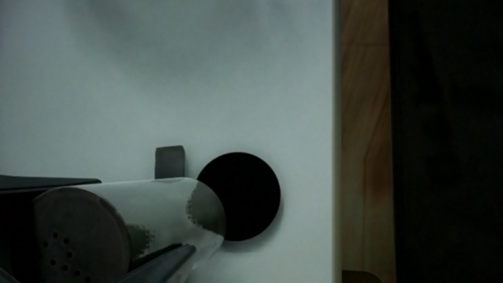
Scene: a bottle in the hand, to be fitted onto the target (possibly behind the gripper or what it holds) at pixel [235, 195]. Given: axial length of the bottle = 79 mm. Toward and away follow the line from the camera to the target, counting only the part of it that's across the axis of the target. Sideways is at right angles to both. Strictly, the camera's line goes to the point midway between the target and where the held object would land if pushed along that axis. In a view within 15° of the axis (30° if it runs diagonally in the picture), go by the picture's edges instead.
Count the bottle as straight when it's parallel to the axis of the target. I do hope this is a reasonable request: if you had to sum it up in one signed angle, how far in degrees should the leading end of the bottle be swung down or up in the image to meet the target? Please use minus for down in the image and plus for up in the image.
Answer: -12.1°

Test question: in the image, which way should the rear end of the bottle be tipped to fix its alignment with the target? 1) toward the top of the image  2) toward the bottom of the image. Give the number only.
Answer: 1

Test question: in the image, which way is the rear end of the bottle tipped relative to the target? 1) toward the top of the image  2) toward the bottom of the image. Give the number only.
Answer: 2

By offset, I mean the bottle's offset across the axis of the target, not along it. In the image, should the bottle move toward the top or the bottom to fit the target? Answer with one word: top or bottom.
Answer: top

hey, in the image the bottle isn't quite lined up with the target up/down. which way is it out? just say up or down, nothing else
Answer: down

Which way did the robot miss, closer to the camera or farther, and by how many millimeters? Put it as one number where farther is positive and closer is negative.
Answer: +10 mm

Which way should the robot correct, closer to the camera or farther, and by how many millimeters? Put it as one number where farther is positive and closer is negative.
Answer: -10 mm

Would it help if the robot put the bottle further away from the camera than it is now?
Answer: No
